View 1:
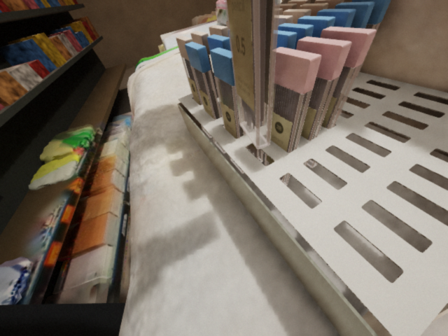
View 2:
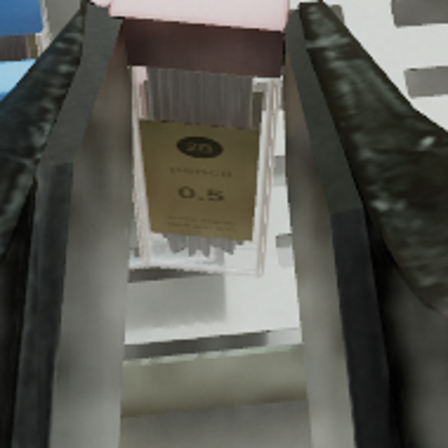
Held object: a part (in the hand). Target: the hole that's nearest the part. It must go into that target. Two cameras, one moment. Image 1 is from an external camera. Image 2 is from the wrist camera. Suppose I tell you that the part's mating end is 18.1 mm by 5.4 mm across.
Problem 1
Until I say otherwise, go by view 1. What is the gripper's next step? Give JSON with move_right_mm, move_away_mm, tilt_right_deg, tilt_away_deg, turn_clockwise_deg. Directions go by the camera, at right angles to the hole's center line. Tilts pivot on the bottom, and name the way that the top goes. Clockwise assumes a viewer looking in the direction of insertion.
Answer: {"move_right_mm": 2.5, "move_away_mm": 7.7, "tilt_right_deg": 1, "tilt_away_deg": -1, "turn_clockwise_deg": -12}
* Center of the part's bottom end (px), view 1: (253, 134)
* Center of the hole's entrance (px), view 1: (259, 153)
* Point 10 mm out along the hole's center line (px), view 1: (259, 138)
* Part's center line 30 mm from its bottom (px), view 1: (249, 39)
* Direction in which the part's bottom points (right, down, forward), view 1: [0.17, 0.64, 0.75]
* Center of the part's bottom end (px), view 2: (204, 256)
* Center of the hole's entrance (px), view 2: (170, 261)
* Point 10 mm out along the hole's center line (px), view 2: (169, 239)
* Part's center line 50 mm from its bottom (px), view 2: (201, 104)
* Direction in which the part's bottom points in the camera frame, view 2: [0.01, 0.49, 0.87]
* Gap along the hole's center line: 19.0 mm
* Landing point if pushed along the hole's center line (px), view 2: (203, 298)
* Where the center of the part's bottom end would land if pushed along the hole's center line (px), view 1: (254, 165)
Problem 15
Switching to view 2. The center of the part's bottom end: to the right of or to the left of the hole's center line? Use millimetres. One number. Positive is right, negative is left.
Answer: 5.2
